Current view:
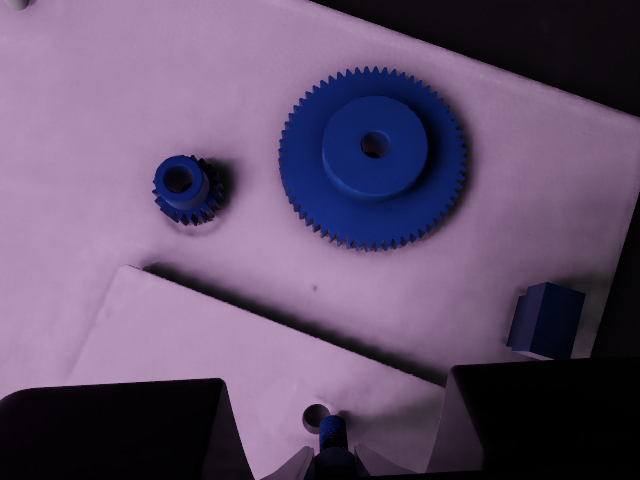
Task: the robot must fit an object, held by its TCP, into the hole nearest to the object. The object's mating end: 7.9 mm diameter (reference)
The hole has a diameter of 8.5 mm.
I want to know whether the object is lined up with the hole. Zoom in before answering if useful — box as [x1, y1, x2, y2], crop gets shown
[280, 360, 400, 480]
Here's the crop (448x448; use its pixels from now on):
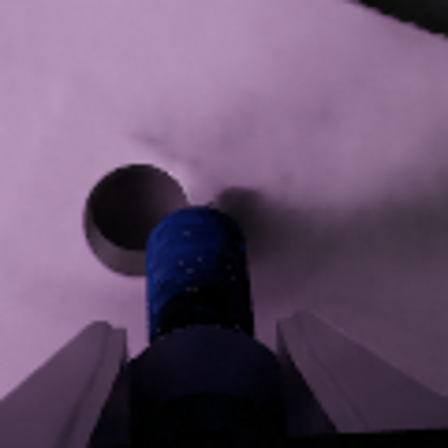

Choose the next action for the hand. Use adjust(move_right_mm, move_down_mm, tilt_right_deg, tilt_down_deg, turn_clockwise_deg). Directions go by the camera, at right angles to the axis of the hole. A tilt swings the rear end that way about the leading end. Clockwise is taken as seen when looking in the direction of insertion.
adjust(-4.5, -1.6, -1, -23, 0)

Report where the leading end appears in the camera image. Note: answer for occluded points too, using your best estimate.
[195, 247]

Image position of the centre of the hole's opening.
[138, 219]

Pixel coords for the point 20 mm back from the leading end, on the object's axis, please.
[205, 401]

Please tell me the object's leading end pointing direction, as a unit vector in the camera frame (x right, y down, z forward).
[-0.01, -0.24, 0.97]

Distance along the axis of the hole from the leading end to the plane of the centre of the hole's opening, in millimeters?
Can't tell exactly when looking along the axis: roughly 0 to 16 mm. A side view would settle it.

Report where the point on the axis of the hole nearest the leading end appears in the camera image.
[138, 226]

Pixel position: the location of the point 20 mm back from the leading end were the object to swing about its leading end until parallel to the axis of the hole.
[202, 287]

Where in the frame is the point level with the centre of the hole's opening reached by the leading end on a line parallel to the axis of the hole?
[194, 239]
